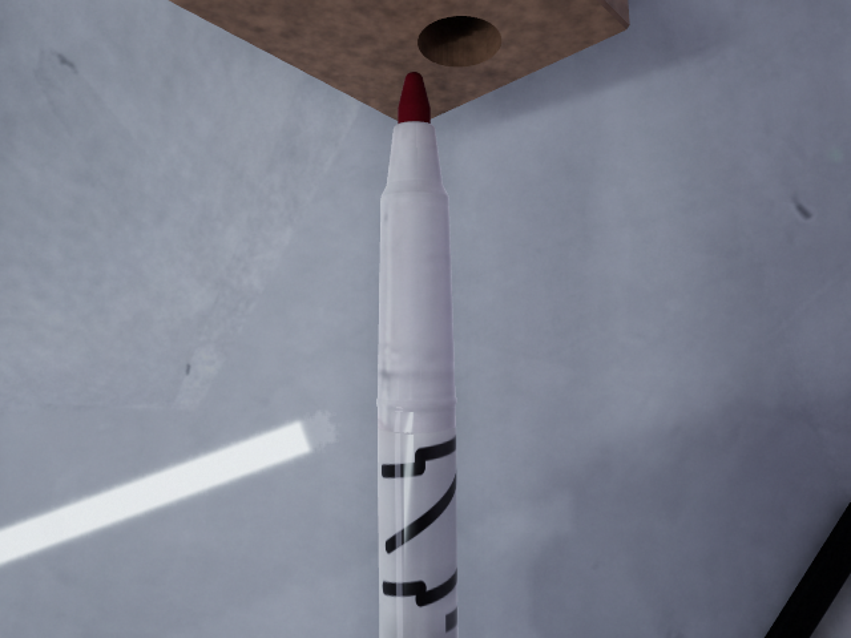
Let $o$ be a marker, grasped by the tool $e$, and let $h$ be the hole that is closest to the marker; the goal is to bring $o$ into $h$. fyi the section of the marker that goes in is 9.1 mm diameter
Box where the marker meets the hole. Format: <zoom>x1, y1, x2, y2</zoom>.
<zoom>240, 0, 660, 420</zoom>
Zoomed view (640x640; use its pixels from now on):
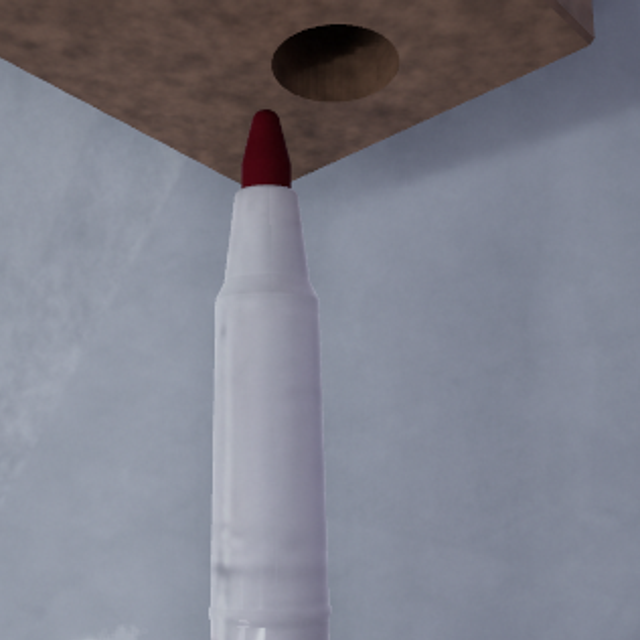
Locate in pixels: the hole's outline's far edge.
[333, 102]
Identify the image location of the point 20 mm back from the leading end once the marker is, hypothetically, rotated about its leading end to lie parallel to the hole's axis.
[263, 357]
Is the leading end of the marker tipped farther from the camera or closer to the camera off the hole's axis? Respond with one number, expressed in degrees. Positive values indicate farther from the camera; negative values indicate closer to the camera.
-14
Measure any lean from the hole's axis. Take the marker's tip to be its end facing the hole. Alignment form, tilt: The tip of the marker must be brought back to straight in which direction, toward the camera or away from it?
The tip must be brought back 14° away from the camera.
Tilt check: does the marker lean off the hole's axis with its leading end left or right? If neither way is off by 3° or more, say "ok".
ok
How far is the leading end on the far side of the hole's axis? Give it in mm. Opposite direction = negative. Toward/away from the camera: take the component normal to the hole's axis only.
1.6
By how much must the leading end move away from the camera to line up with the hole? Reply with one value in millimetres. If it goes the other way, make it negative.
-1.6
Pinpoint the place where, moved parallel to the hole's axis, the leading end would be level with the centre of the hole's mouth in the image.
[265, 78]
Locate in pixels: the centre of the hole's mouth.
[335, 65]
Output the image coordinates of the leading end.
[265, 111]
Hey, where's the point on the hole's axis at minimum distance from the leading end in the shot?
[335, 98]
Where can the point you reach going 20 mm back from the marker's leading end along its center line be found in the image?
[268, 371]
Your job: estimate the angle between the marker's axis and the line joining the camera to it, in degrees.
71
